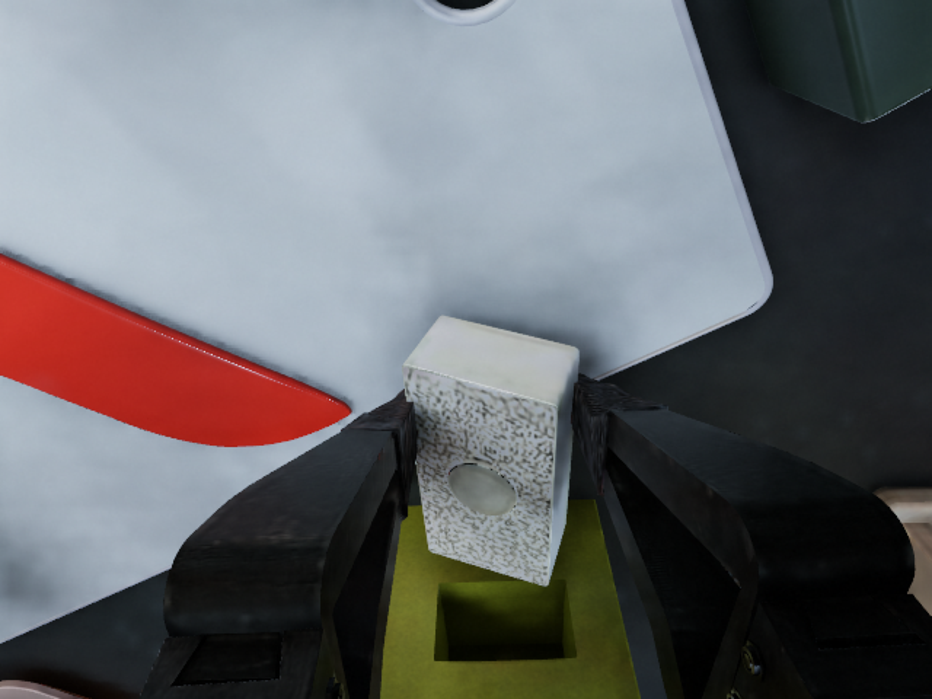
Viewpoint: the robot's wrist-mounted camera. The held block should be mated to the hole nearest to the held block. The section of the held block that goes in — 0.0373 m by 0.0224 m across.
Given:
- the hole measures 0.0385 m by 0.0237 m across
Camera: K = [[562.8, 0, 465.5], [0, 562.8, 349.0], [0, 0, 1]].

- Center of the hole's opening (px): [503, 618]
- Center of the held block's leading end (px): [498, 538]
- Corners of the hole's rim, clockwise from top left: [438, 583], [565, 579], [577, 658], [433, 662]
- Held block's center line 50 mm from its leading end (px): [491, 416]
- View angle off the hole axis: 31°
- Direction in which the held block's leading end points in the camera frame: [0.07, 0.81, 0.58]
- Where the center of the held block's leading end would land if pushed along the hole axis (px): [499, 559]
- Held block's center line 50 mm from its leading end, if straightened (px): [490, 412]
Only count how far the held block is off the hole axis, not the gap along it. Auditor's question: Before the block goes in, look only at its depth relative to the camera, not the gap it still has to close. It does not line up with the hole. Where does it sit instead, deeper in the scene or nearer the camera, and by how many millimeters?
Deeper in the scene, 19.5 mm
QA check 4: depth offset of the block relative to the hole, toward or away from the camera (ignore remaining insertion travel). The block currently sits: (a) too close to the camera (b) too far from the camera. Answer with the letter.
b
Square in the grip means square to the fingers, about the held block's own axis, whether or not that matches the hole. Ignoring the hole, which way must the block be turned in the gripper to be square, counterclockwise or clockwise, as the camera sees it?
It must be turned counterclockwise in the gripper.
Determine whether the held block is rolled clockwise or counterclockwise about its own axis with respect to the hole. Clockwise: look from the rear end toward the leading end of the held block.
Clockwise
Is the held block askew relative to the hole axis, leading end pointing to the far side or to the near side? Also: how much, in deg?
Far side, 2°
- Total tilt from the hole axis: 2°
